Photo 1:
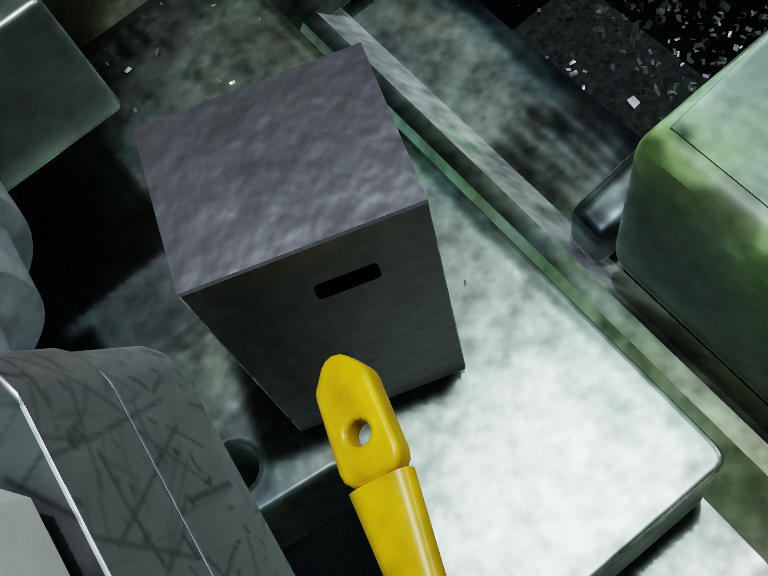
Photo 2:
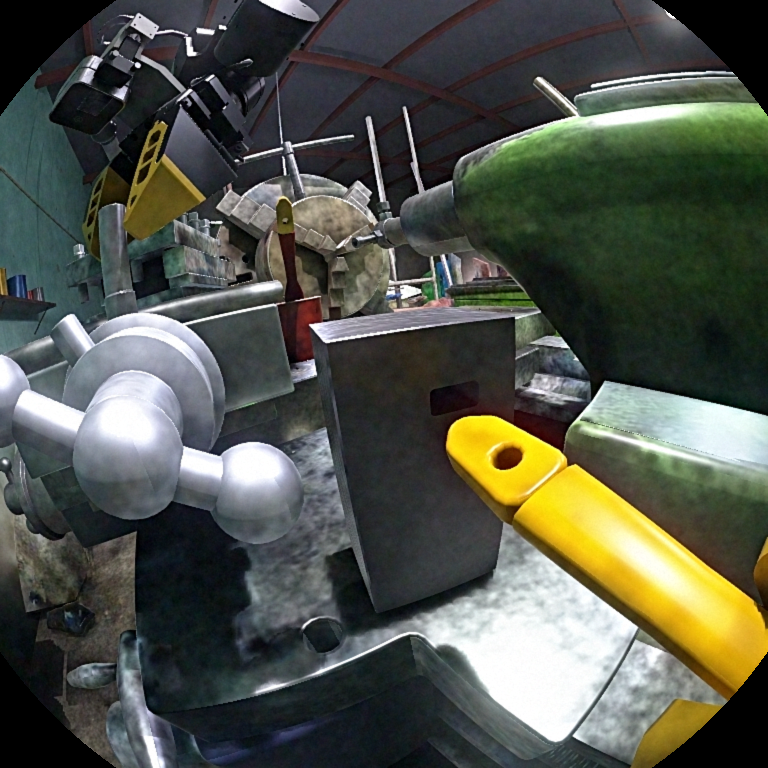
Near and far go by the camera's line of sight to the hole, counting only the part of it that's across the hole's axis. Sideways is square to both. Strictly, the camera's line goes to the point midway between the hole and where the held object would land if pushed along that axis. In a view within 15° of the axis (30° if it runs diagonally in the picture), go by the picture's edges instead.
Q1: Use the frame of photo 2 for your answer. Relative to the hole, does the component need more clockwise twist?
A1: Yes.
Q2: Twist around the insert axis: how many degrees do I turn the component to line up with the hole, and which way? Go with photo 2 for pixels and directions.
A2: 19.2°, clockwise
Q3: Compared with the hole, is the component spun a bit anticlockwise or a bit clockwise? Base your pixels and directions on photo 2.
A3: anticlockwise
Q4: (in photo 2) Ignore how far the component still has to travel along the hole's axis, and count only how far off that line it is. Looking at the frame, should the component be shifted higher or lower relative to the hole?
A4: Higher
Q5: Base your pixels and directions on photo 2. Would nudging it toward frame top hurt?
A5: No
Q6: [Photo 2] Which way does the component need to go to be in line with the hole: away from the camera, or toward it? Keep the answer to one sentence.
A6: It needs to go away from the camera.
